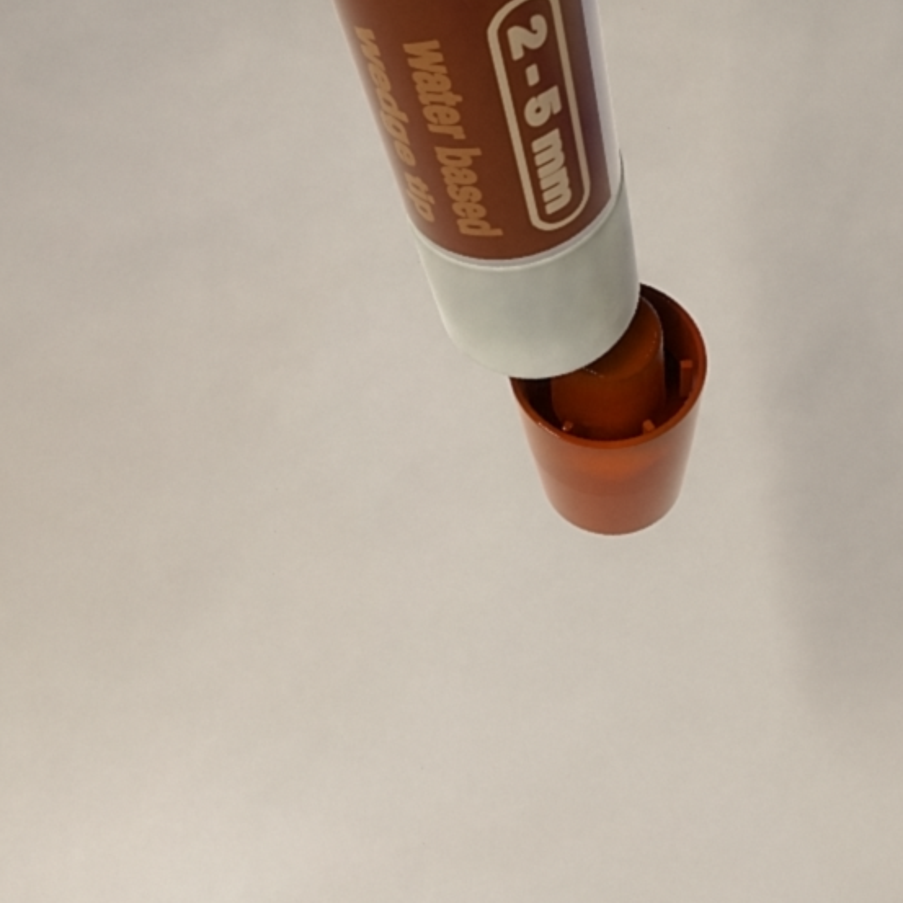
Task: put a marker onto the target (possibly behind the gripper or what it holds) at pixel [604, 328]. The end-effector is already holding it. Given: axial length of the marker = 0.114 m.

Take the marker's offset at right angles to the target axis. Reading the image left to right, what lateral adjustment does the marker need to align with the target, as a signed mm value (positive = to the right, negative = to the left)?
+5 mm

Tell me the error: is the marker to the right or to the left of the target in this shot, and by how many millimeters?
To the left, 5 millimeters

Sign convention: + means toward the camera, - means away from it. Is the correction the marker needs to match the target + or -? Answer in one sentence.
The correction is +.

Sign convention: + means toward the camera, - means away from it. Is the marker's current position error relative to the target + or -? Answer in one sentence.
The error is -.

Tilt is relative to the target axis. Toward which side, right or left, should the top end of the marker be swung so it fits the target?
right

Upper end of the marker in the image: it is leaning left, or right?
left
